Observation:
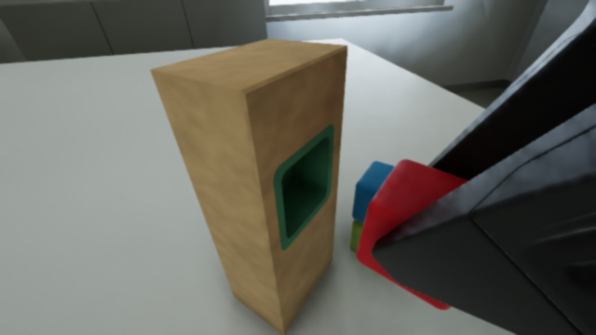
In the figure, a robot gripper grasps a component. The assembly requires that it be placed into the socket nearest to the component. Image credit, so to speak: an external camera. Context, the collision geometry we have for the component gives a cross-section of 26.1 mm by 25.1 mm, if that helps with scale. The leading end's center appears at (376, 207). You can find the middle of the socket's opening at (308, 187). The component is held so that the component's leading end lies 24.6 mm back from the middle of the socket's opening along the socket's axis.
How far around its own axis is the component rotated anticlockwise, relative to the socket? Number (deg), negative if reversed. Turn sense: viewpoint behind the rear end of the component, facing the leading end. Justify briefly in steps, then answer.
Across its leading end, its midline runs from (358, 235) to (391, 185)
Matched to the socket, that would run from (358, 234) to (390, 186)
So it's rolled about 2° anticlockwise
Answer: 2
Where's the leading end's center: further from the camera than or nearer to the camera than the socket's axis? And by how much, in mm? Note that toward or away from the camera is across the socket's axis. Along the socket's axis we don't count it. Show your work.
Leading end at (376, 207), socket at (308, 187)
Gap along the axis ≈ 24.6 mm
Pushed straight in, it lands at (307, 180)
Its miss has a component of 3.3 px nearer to the camera
Scale that way ≈ 1.2 px/mm
Offset = 3.3 / 1.2 = 2.8 mm
Answer: nearer, 2.8 mm
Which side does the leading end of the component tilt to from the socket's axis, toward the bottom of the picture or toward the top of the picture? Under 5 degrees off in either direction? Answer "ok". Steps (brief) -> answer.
Leading end at (376, 207)
10 mm back along its center line: (410, 223)
If it were straight, that would be at (410, 221)
The difference has a component of 2.3 px toward the bottom of the picture
At about 3.54 px/mm, that's 2.3 / 3.54 = 0.6 mm
Its rear end leans asin(0.6 / 10) = 3° that way, so its leading end points toward the top of the picture
Answer: ok
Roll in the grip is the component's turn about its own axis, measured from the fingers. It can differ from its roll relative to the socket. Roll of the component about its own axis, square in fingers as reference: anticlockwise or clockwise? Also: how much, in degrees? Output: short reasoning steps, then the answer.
Across its leading end, its midline runs from (358, 235) to (391, 185)
Square in the fingers, that would run from (358, 234) to (390, 186)
So it's rolled about 2° anticlockwise
Answer: anticlockwise, 2 degrees
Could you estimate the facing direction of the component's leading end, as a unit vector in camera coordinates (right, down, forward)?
[-0.81, -0.37, 0.46]
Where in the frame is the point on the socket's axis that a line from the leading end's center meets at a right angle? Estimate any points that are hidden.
(375, 214)
